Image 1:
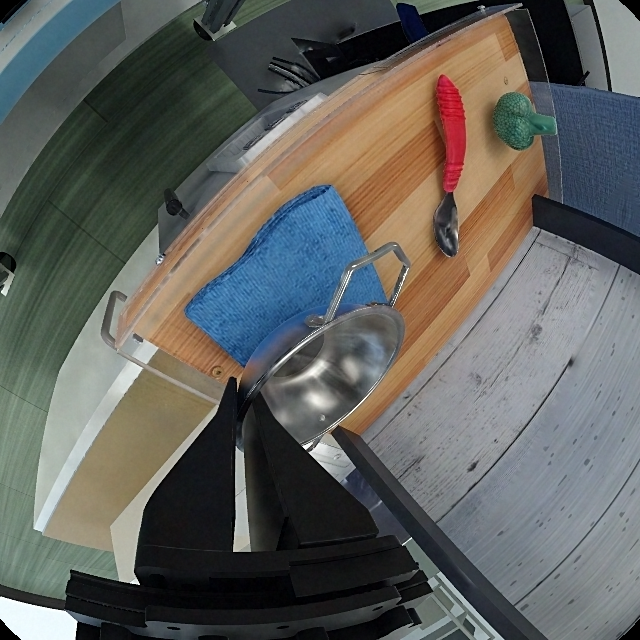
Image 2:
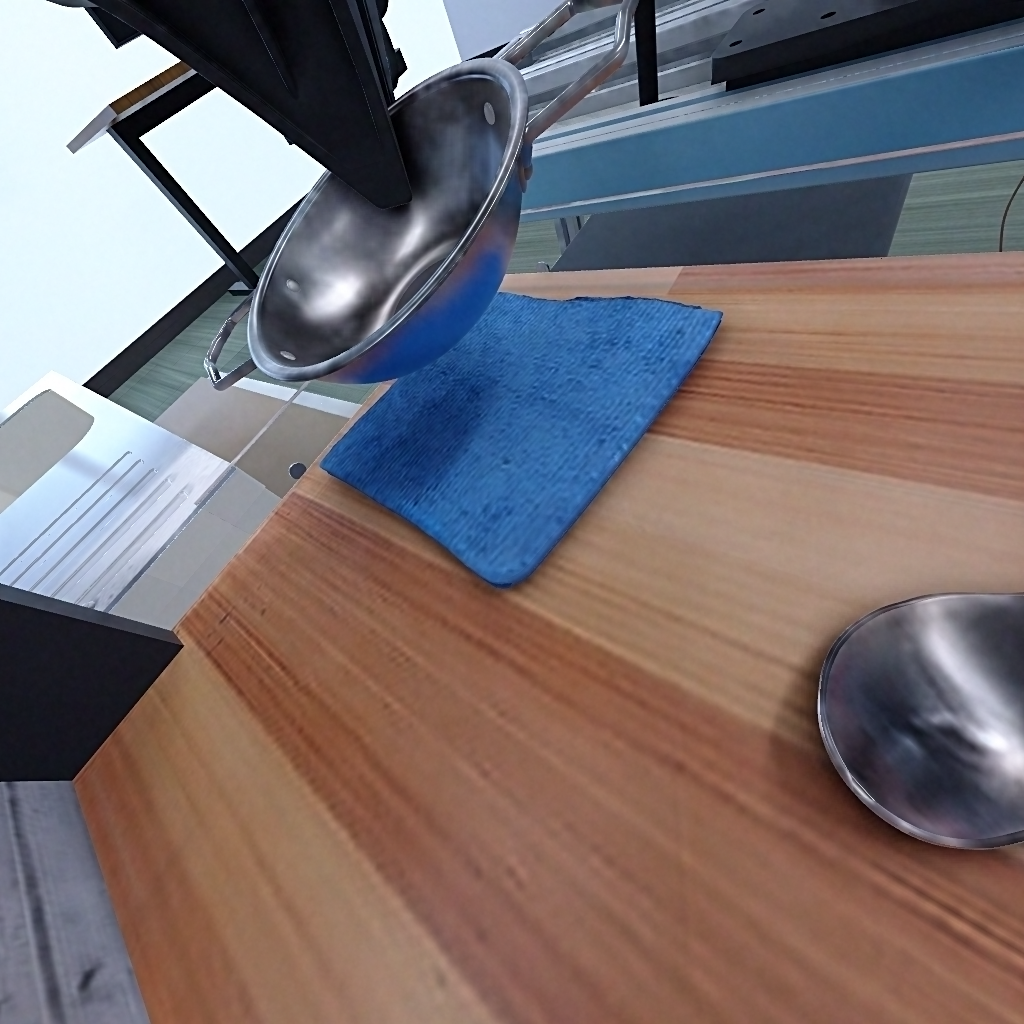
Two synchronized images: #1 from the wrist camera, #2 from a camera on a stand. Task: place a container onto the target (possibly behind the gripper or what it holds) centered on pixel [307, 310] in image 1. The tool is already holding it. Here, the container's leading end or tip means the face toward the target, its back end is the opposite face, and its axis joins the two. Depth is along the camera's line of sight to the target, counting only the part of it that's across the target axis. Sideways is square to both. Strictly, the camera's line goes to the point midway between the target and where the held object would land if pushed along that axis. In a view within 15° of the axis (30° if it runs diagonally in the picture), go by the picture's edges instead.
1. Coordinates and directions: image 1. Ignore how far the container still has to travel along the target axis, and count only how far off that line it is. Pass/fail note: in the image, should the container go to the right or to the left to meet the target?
To the right
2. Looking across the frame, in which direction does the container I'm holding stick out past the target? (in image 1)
To the left.
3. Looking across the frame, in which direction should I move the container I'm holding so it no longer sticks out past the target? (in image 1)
To the right.
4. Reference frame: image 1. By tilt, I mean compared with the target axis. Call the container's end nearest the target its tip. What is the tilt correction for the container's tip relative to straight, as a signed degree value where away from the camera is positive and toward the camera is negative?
+14°
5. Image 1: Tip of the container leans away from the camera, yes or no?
No
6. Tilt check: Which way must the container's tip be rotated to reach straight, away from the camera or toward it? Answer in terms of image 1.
The tip must be rotated 14° away from the camera.
